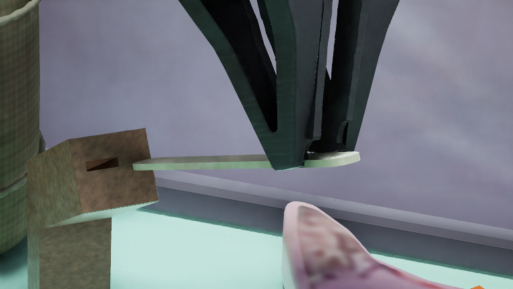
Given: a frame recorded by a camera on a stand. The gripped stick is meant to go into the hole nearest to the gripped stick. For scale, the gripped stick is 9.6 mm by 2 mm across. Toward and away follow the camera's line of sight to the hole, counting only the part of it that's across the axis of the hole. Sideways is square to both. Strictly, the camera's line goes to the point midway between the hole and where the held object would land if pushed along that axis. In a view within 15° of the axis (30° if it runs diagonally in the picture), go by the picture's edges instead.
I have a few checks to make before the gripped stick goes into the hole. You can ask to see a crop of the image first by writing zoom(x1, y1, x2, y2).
zoom(60, 70, 230, 240)
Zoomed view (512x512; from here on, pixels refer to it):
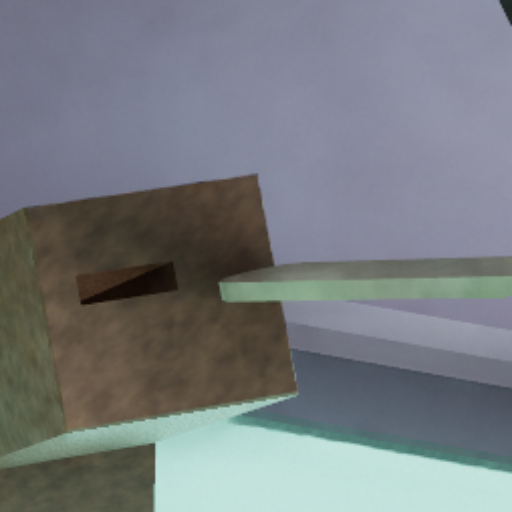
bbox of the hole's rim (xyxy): [75, 260, 178, 305]
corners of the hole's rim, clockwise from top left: (75, 275), (172, 260), (178, 290), (81, 305)
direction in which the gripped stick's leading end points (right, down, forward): [-0.54, 0.02, 0.84]
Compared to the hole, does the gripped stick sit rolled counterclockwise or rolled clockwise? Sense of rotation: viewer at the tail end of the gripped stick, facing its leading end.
counterclockwise
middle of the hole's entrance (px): (127, 283)
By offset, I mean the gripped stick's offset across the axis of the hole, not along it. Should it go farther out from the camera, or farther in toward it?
Farther in toward the camera, 12 mm.
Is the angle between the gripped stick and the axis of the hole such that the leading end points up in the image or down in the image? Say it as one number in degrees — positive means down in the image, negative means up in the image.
-10
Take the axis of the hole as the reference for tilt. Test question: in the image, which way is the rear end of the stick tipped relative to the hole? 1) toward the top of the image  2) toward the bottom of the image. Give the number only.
2
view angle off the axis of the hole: 20°
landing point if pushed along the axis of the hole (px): (242, 283)
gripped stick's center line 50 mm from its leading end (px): (494, 276)
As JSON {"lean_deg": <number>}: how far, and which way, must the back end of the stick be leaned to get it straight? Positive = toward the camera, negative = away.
{"lean_deg": 6}
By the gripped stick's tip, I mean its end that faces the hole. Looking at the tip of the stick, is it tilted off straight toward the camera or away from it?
Toward
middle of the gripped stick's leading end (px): (243, 282)
